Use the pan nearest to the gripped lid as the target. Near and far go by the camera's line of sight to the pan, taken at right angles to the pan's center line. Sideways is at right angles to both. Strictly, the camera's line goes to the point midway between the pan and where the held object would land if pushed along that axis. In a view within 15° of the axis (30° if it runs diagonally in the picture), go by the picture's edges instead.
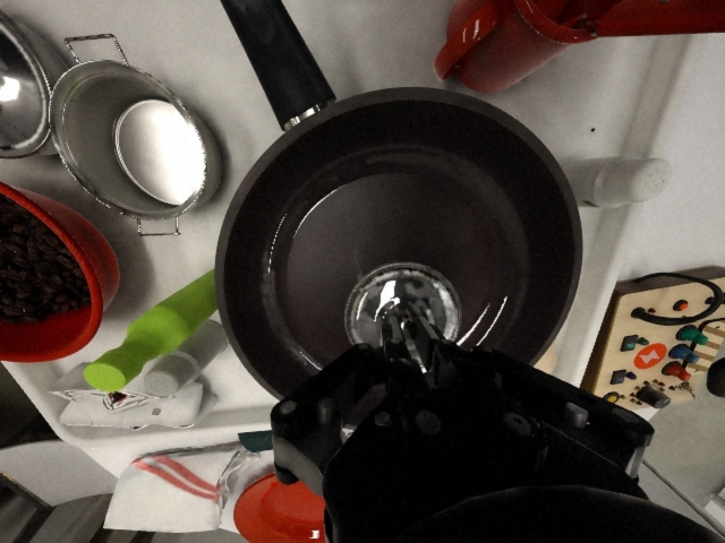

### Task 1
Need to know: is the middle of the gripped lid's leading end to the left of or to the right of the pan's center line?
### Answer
left
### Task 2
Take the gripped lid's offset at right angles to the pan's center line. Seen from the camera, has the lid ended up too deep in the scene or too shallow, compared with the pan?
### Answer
Too deep
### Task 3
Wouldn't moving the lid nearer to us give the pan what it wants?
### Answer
Yes
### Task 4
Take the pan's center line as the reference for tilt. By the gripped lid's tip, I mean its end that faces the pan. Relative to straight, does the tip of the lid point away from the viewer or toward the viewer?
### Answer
away
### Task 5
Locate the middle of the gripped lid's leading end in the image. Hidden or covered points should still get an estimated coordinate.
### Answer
[402, 318]
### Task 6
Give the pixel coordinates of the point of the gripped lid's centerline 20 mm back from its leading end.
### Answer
[406, 329]
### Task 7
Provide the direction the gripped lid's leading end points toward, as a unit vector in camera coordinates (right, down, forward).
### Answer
[0.01, -0.20, 0.98]
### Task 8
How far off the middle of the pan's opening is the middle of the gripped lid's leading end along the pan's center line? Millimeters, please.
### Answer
12.9 mm
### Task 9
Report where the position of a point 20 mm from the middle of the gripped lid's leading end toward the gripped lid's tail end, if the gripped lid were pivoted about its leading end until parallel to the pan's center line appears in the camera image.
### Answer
[408, 333]
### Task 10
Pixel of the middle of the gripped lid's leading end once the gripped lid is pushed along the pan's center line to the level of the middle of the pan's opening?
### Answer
[398, 310]
